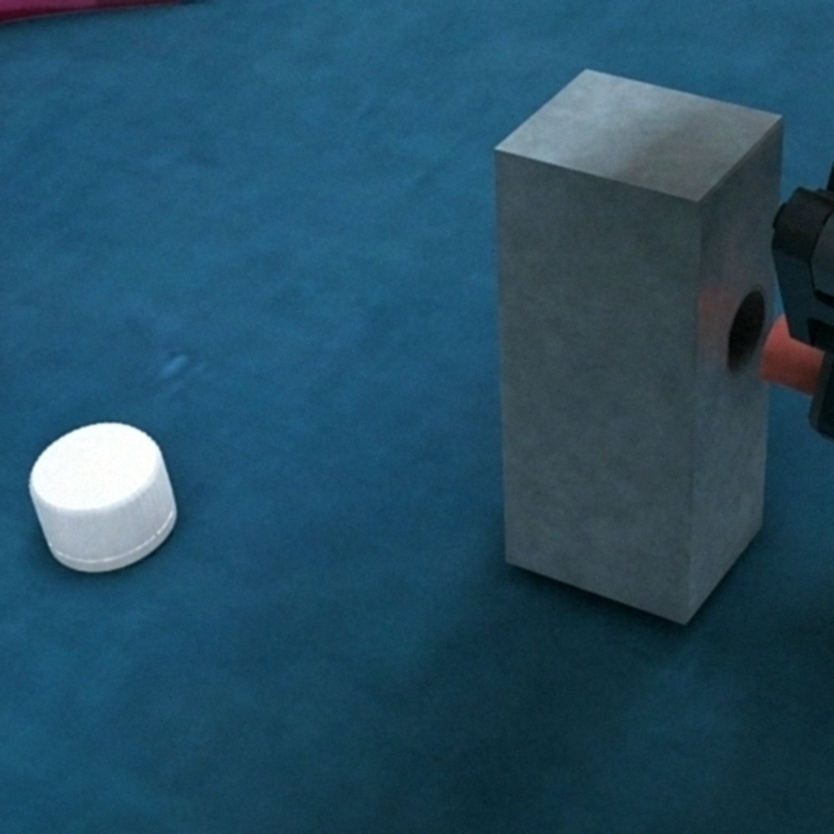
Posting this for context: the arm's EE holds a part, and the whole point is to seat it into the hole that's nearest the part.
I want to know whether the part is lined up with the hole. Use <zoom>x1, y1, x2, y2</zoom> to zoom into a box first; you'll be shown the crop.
<zoom>634, 210, 834, 410</zoom>
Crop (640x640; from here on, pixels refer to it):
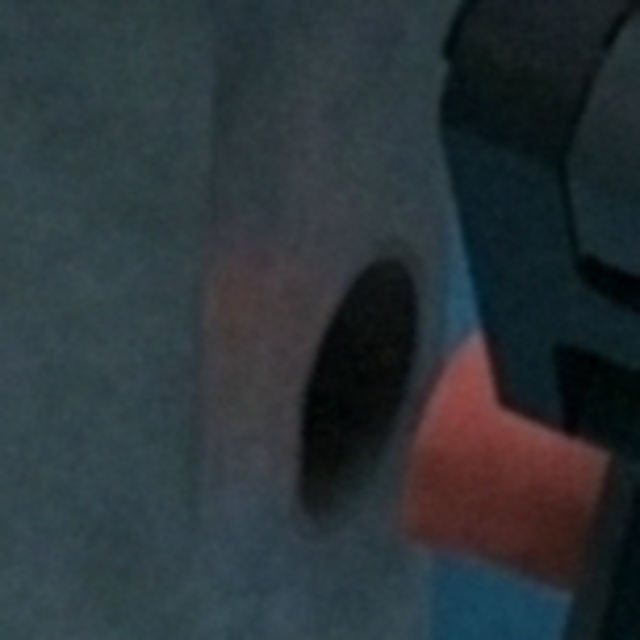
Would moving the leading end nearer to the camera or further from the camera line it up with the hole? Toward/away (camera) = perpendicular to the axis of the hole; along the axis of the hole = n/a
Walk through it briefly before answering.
Leading end at (454, 437), hole at (357, 385)
Gap along the axis ≈ 7.0 mm
Pushed straight in, it lands at (358, 409)
Its miss has a component of 7.1 px further from the camera
Scale that way ≈ 5.03 px/mm
Offset = 7.1 / 5.03 = 1.4 mm
Answer: Nearer
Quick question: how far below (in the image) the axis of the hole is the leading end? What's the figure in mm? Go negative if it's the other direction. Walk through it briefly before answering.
Leading end at (454, 437), hole at (357, 385)
Gap along the axis ≈ 7.0 mm
Pushed straight in, it lands at (358, 409)
Its miss has a component of 22.7 px toward the bottom of the picture
Scale that way ≈ 14.91 px/mm
Offset = 22.7 / 14.91 = 1.5 mm
Answer: 1.5
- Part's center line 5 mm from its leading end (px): (523, 460)
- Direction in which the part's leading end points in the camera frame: [-0.84, -0.33, 0.43]
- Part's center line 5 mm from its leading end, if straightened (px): (524, 456)
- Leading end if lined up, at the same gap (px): (454, 413)
